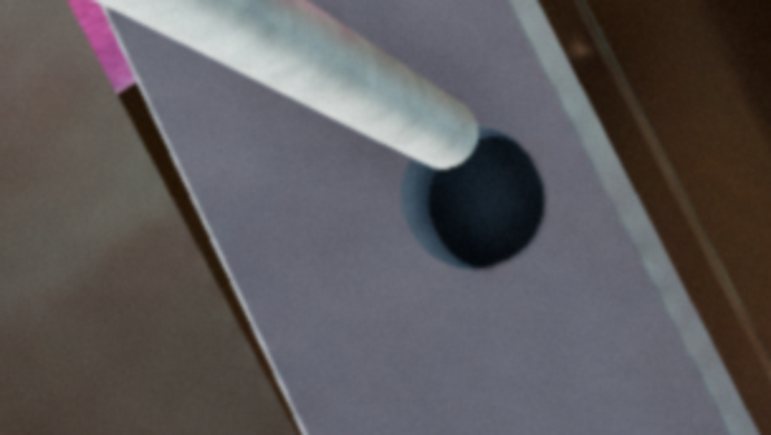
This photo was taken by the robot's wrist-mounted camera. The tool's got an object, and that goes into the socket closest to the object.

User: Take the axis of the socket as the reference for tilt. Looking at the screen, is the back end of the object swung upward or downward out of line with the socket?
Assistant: upward

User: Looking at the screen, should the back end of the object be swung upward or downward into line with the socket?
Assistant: downward

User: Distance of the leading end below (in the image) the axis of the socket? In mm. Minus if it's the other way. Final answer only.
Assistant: -3.0

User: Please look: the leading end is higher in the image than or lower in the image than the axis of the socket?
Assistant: higher
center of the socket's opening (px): (472, 197)
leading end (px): (448, 135)
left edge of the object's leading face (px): (413, 137)
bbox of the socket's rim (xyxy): [401, 126, 544, 269]
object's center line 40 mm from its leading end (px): (240, 16)
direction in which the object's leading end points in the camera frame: [0.45, 0.25, 0.85]
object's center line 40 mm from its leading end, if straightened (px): (352, 98)
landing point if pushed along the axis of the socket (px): (502, 157)
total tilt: 11.3°
